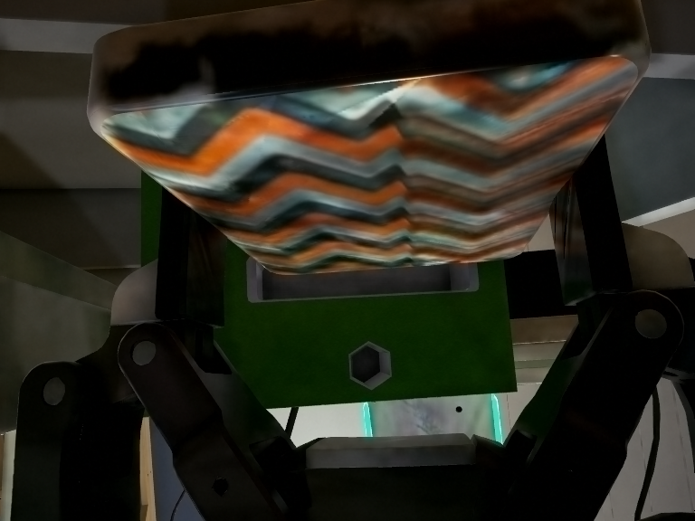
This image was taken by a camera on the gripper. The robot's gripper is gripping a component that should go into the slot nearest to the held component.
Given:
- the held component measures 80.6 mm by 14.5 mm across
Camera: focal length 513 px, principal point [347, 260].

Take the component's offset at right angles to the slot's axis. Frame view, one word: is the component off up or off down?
up
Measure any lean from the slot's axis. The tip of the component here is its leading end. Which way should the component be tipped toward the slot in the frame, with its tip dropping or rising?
rising
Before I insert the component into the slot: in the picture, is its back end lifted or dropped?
Lifted
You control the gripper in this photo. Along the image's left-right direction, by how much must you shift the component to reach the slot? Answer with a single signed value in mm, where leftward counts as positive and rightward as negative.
+6 mm
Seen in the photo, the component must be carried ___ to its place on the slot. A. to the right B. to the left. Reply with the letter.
B
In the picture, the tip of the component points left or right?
right
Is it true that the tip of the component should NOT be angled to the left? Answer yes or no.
no
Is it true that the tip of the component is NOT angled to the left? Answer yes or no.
yes
